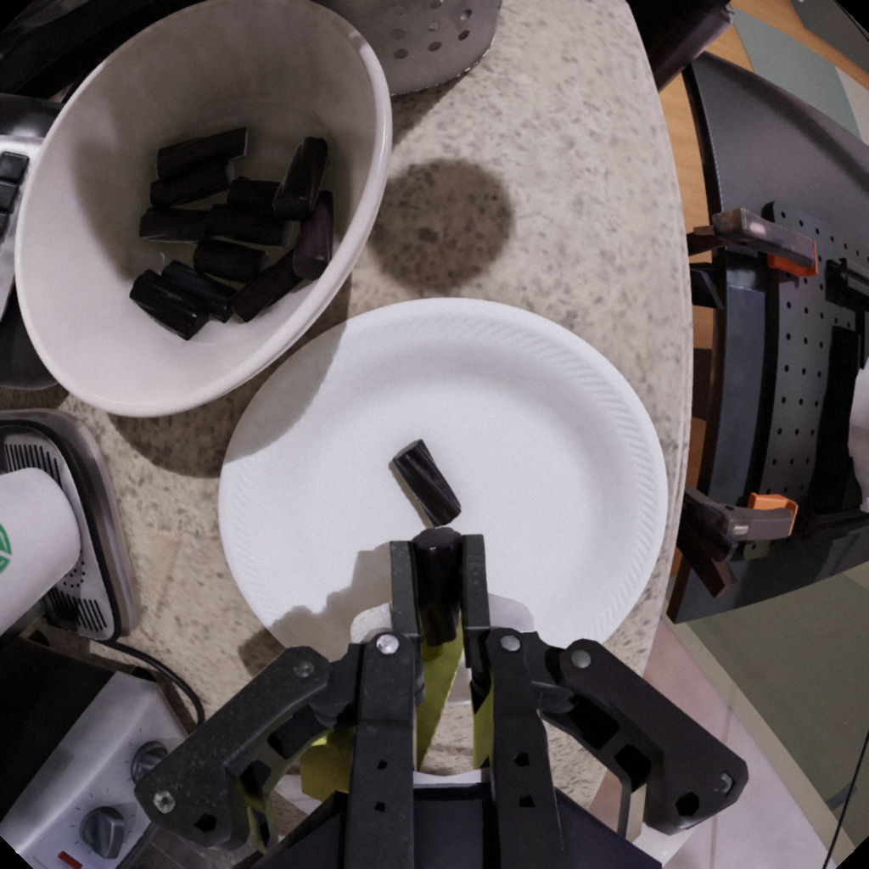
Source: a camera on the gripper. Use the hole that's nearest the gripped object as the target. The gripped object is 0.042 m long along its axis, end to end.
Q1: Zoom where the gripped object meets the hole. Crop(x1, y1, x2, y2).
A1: crop(300, 510, 520, 730)
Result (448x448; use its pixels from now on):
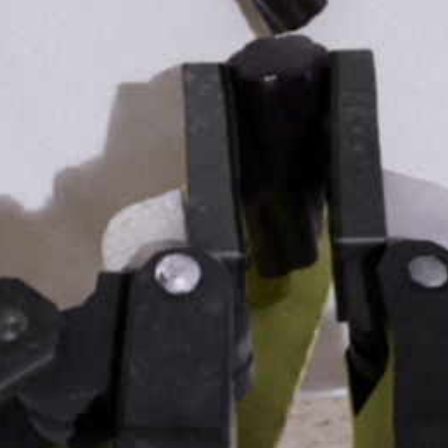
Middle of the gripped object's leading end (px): (278,254)
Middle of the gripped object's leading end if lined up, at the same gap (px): (247,252)

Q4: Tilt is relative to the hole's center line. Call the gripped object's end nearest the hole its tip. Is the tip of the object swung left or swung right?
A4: It's swung right.

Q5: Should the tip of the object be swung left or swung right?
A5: It should be swung left.
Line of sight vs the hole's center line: 48°
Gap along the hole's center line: 5.8 mm
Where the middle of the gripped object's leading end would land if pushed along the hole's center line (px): (273,277)

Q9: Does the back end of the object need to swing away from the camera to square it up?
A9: Yes

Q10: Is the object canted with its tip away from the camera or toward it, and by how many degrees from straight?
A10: Tip away from the camera, 2°
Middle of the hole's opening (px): (242,275)
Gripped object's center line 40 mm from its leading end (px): (271,60)
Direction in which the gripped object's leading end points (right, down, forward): [0.03, 0.98, 0.22]

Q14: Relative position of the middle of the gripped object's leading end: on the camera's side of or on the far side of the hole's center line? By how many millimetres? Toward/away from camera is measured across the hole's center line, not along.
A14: Far side, 1.6 mm

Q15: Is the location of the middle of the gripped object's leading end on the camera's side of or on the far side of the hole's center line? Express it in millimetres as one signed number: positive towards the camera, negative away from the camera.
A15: -1.6
